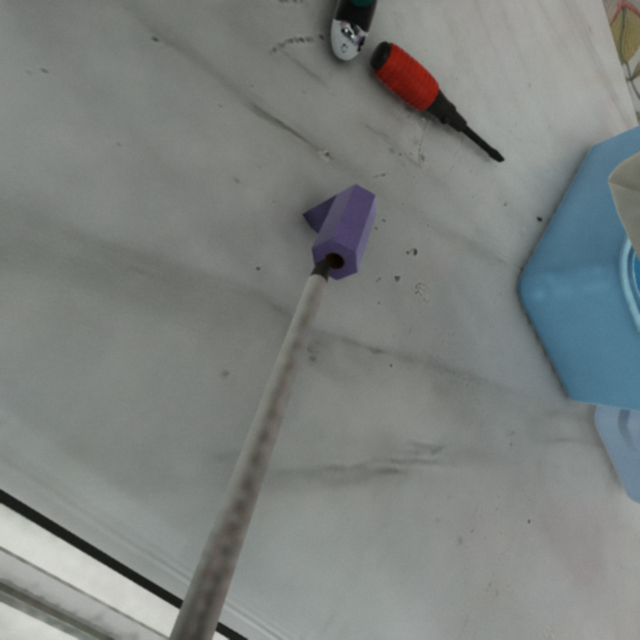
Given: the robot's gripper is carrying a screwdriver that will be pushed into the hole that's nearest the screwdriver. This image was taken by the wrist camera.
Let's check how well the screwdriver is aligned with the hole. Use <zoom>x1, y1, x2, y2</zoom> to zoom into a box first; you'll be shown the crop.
<zoom>280, 210, 390, 320</zoom>
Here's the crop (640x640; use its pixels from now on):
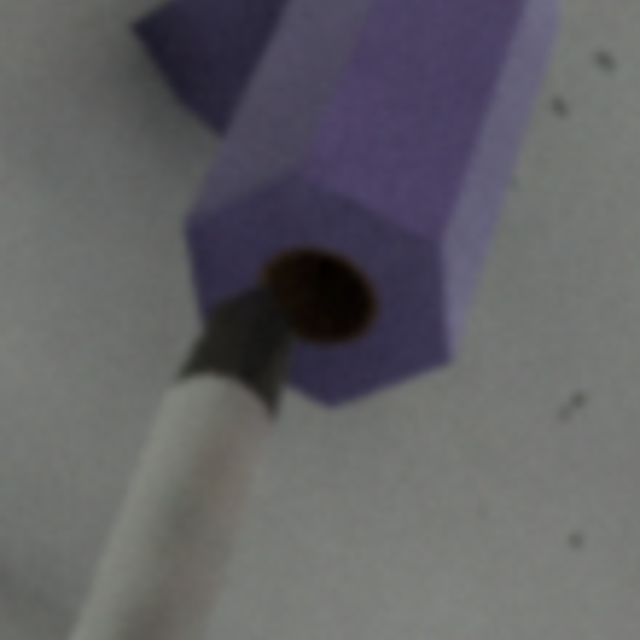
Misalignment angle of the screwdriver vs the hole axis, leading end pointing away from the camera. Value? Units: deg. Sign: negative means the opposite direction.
6
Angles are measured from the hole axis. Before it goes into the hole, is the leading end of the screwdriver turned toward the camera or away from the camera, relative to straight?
away
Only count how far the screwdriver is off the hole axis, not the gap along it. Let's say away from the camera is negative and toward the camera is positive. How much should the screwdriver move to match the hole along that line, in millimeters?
-2.8 mm
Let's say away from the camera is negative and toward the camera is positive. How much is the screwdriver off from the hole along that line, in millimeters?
+2.8 mm
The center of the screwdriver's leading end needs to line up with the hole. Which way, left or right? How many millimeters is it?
3.0 mm right
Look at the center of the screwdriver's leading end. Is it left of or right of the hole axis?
left
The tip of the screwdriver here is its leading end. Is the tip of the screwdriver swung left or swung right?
It's swung left.
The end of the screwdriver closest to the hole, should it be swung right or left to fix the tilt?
It should be swung right.
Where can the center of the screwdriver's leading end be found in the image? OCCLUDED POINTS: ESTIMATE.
[262, 292]
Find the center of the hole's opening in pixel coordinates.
[317, 297]
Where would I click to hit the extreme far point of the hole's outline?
[300, 335]
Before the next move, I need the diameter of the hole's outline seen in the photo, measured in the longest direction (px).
112
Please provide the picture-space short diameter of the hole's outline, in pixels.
84
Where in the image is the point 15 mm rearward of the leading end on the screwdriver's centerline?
[204, 455]
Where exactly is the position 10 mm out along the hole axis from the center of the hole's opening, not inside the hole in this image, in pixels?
[272, 408]
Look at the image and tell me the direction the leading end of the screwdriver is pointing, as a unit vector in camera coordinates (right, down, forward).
[0.21, -0.68, 0.70]
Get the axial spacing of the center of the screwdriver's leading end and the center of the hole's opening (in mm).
4.5
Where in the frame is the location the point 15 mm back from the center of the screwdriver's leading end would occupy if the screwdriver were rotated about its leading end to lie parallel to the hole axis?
[186, 472]
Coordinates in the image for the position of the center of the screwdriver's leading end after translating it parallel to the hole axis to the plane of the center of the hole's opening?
[283, 243]
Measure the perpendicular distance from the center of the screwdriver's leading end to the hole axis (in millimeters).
4.2
